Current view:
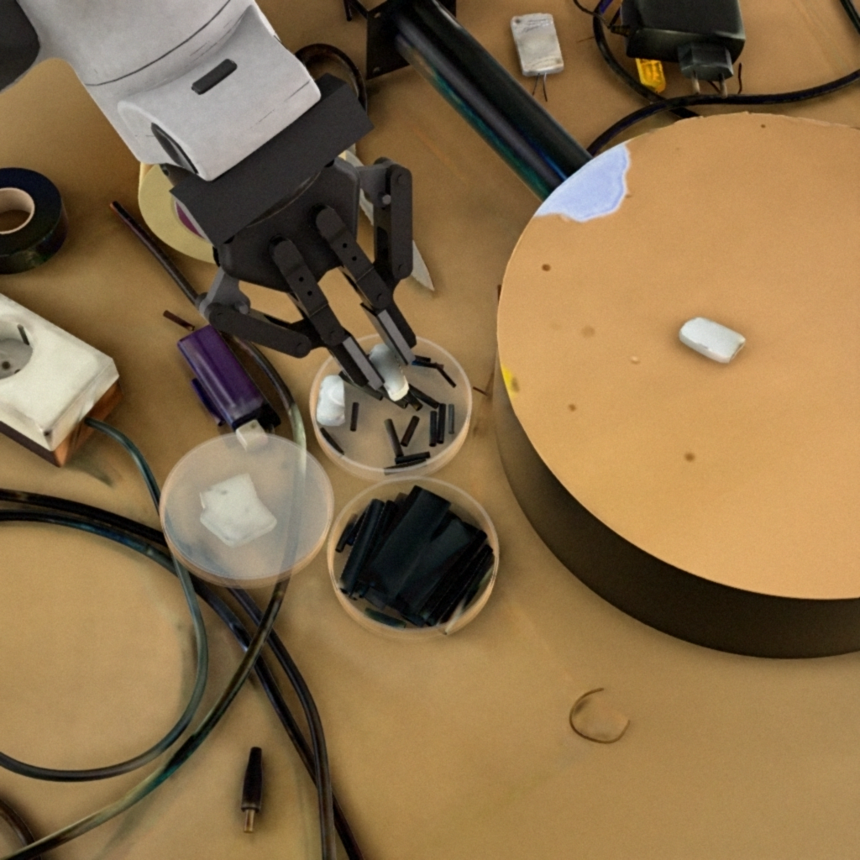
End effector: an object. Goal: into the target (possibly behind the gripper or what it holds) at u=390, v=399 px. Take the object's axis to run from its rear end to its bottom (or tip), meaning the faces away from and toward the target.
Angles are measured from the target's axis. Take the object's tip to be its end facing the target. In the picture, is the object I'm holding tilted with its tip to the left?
No
